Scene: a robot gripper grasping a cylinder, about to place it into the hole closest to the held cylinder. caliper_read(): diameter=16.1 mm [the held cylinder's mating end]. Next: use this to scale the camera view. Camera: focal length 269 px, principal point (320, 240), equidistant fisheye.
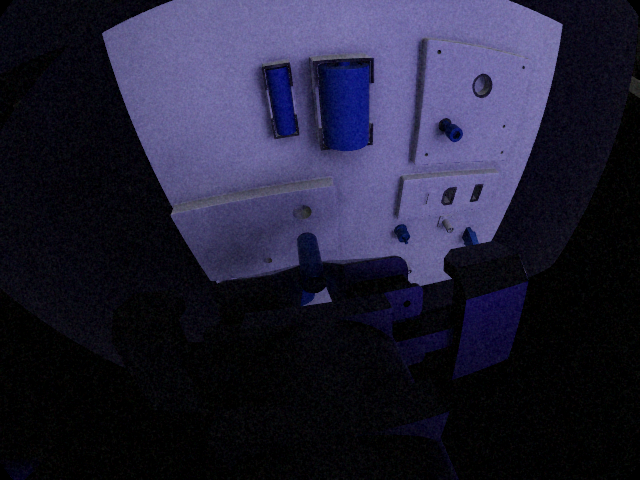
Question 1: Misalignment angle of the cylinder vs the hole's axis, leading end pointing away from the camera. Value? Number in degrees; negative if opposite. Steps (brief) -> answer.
Leading end at (306, 240)
30 mm back along its center line: (310, 265)
If it were straight, that would be at (311, 271)
The difference has a component of 4.8 px closer to the camera
At about 0.85 px/mm, that's 4.8 / 0.85 = 5.6 mm
Its back end leans asin(5.6 / 30) = 11° that way, so its leading end points farther from the camera
Final answer: 11
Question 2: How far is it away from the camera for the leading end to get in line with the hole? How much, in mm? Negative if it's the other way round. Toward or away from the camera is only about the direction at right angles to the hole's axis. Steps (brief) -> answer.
Leading end at (306, 240), hole at (302, 212)
Gap along the axis ≈ 36.3 mm
Pushed straight in, it lands at (302, 210)
Its miss has a component of 1.9 px closer to the camera
Scale that way ≈ 0.85 px/mm
Offset = 1.9 / 0.85 = 2.2 mm
Final answer: 2.2
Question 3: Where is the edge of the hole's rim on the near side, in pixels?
(301, 205)
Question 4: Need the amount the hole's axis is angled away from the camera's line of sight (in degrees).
41 degrees
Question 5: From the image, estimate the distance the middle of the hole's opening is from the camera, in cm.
23.8 cm
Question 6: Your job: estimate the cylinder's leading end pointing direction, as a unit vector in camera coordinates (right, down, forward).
[-0.13, -0.58, 0.80]
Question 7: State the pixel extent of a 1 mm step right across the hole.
1.1
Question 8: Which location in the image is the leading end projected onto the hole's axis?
(306, 242)
